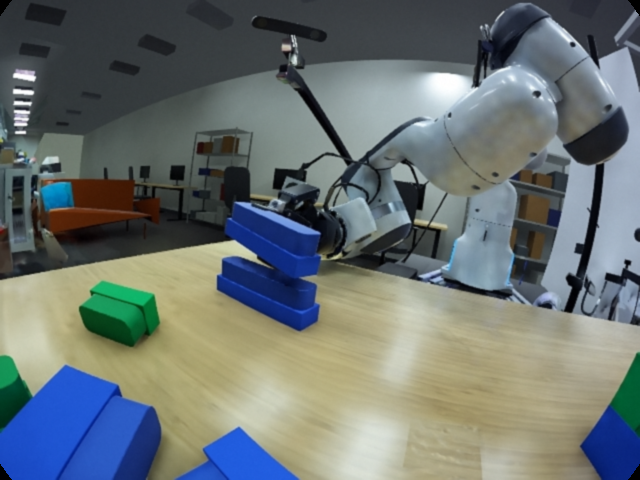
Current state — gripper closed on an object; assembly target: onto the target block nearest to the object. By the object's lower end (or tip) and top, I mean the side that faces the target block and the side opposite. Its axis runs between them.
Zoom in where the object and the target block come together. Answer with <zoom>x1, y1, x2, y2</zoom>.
<zoom>200, 200, 350, 350</zoom>
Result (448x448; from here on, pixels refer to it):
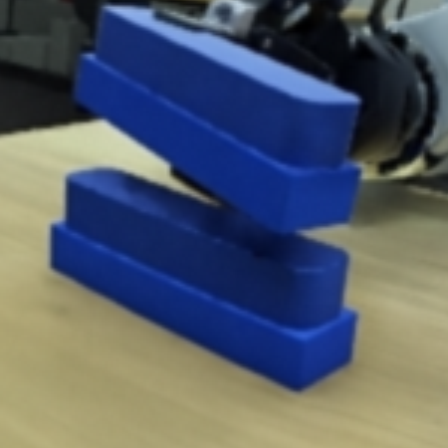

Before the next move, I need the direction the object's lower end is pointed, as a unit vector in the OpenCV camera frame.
[-0.24, 0.94, 0.23]

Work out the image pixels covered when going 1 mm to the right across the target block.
2.8

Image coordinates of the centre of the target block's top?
[192, 211]

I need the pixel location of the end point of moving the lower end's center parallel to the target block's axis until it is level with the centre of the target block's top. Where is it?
[189, 205]

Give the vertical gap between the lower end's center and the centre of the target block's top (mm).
19.2 mm

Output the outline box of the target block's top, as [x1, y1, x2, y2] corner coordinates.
[68, 168, 348, 269]

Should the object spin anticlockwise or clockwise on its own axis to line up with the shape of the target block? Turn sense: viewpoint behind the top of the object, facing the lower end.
anticlockwise

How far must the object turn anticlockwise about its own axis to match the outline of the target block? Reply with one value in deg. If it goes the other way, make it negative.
9

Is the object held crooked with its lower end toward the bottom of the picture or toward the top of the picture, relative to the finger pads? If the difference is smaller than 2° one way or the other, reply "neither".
down

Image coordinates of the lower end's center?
[193, 154]

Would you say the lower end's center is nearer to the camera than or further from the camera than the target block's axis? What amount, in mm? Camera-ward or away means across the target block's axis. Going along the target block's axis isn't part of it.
Can't tell exactly from this view: probably between 0.0 mm and 15.0 mm further. A closer look or another angle would help.

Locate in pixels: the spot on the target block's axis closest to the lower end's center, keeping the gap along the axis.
[196, 159]

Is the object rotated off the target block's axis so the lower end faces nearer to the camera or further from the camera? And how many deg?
further, 4°

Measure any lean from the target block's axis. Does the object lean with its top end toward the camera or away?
toward

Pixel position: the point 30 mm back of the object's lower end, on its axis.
[209, 73]
